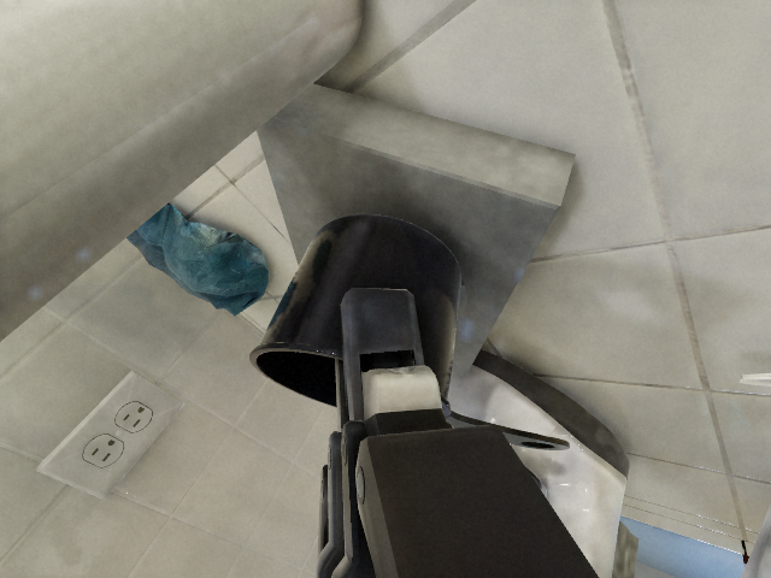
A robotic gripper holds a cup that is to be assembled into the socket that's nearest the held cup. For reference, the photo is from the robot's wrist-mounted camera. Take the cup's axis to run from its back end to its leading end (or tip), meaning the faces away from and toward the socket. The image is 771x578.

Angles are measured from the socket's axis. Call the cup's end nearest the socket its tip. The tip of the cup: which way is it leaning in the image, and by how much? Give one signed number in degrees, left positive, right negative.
13°

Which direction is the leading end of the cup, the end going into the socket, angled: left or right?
left

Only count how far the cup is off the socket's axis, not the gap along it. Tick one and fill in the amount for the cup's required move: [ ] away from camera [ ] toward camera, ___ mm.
Away from camera, 20.6 mm

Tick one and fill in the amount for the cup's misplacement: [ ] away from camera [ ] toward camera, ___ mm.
Toward camera, 20.6 mm

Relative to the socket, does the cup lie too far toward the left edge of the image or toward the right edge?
It lies too far toward the left edge.
